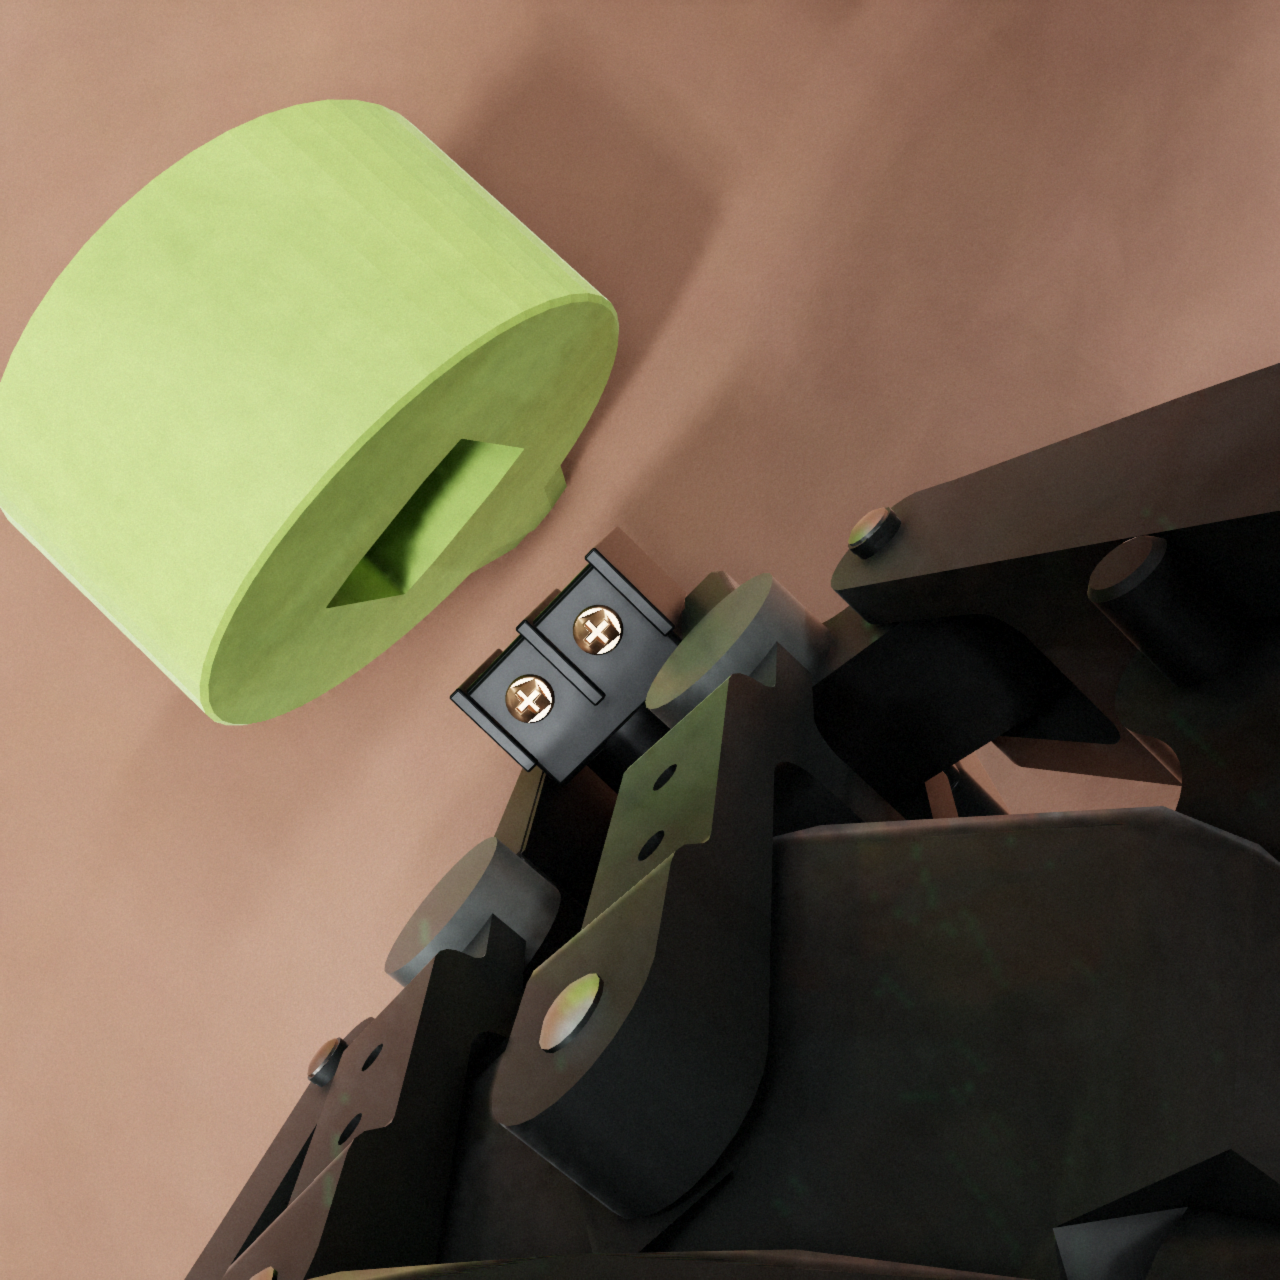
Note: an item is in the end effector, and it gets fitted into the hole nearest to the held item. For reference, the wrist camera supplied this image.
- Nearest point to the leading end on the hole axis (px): (532, 620)

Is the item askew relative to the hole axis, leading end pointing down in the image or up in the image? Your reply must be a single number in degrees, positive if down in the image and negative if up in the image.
-1
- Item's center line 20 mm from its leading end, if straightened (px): (648, 710)

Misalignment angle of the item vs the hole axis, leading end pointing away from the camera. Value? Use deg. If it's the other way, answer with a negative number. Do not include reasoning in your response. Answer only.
-9

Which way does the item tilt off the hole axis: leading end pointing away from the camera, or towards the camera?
Towards
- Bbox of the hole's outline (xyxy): [321, 438, 526, 609]

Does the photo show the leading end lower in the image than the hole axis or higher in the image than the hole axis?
Higher
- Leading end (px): (537, 606)

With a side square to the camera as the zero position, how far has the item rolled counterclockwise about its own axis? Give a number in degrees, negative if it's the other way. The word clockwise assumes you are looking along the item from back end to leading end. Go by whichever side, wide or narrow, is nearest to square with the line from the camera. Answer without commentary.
15
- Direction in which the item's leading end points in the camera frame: [-0.72, -0.69, -0.08]
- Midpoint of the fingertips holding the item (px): (676, 716)
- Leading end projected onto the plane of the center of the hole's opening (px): (431, 507)
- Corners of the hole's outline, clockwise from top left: (458, 438), (526, 448), (407, 593), (321, 609)

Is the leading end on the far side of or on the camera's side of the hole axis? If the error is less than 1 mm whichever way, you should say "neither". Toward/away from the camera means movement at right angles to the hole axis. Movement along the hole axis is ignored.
Camera's side

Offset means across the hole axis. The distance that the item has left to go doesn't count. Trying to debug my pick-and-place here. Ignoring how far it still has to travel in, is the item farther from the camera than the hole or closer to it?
Closer
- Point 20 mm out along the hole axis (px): (535, 622)
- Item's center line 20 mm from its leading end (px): (645, 711)
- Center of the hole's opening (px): (430, 524)
